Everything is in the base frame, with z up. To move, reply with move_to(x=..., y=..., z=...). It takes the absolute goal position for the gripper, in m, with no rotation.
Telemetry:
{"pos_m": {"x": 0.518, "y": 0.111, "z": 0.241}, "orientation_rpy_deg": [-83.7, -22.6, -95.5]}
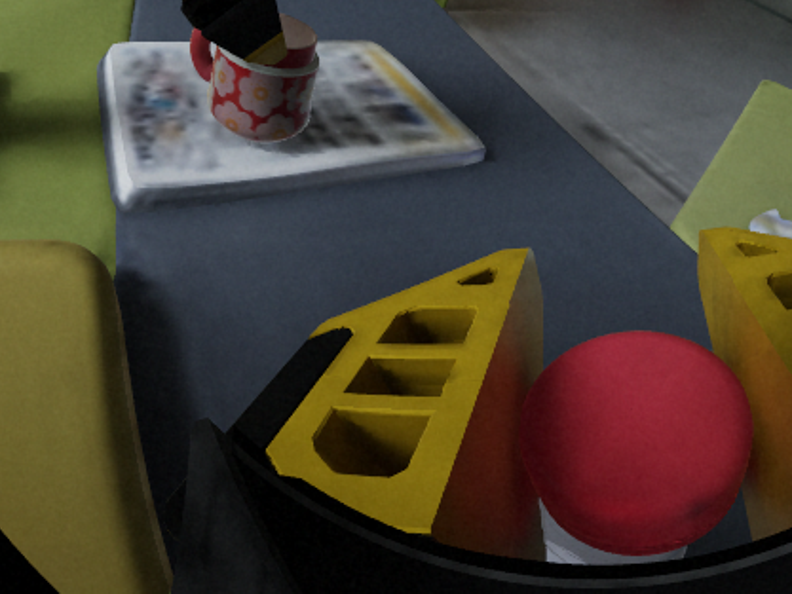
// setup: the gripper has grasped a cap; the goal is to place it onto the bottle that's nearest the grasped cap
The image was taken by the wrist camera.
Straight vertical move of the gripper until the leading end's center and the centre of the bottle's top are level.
move_to(x=0.518, y=0.111, z=0.234)
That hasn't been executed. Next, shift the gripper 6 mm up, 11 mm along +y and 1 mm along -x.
move_to(x=0.517, y=0.122, z=0.247)
